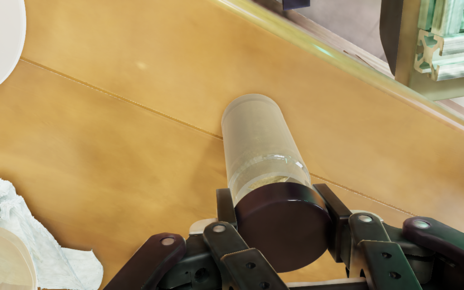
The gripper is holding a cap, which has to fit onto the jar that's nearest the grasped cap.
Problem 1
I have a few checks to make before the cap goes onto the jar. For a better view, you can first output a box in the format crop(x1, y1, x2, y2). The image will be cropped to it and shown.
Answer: crop(190, 130, 350, 290)
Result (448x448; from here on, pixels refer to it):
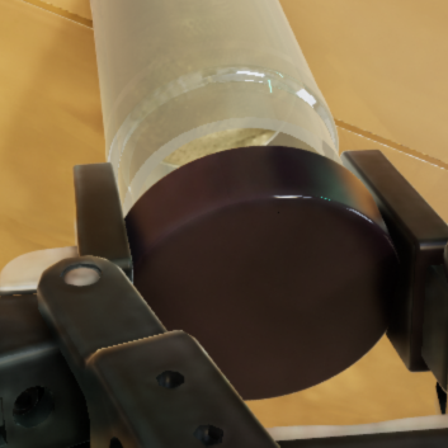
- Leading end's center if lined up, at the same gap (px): (244, 240)
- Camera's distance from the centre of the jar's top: 16.2 cm
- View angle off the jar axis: 43°
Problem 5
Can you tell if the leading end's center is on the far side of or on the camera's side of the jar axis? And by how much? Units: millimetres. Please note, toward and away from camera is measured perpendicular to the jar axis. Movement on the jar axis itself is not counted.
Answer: Far side, 2.7 mm
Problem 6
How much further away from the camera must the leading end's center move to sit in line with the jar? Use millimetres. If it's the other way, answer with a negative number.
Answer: -2.7
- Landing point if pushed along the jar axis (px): (238, 221)
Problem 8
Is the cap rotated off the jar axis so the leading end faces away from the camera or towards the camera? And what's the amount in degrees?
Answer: 0°
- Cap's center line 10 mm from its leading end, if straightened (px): (259, 298)
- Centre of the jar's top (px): (236, 210)
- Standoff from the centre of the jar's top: 7.3 mm
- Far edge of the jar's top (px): (257, 287)
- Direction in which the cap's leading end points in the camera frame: [-0.08, -0.52, 0.85]
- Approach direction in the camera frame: [-0.08, -0.52, 0.85]
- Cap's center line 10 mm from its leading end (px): (259, 298)
